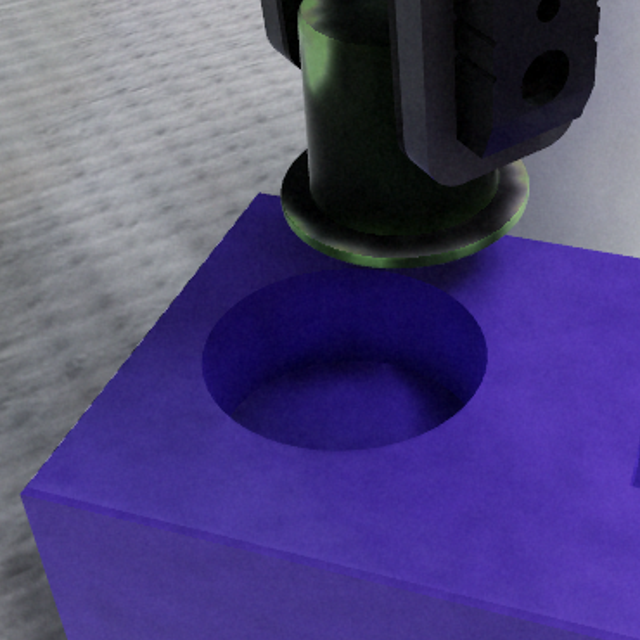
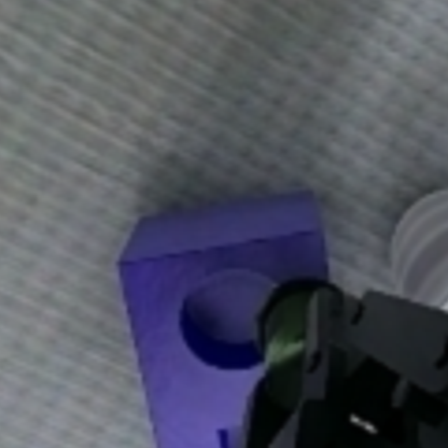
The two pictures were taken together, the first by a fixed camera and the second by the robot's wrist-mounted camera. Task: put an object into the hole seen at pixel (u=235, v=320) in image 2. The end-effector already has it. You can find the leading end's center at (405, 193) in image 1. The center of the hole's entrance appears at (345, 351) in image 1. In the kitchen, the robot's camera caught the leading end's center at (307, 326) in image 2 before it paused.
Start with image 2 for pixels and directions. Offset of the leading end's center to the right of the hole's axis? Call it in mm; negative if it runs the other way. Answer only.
+23.2

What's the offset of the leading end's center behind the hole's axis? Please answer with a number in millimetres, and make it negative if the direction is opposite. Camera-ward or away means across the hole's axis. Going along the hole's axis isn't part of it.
-2.5

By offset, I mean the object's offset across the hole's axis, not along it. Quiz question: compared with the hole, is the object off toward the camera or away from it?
Toward it

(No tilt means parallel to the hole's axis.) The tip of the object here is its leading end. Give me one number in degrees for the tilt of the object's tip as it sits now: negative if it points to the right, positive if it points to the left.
-4°

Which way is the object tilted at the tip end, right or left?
Right
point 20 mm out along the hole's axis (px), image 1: (339, 220)
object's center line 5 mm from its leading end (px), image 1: (403, 162)
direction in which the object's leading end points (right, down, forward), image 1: [0.04, 0.72, 0.69]
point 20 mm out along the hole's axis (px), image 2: (233, 355)
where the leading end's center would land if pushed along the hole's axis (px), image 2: (305, 310)
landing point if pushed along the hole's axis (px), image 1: (405, 254)

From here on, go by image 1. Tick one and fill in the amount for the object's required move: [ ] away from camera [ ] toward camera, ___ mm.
Toward camera, 21.8 mm
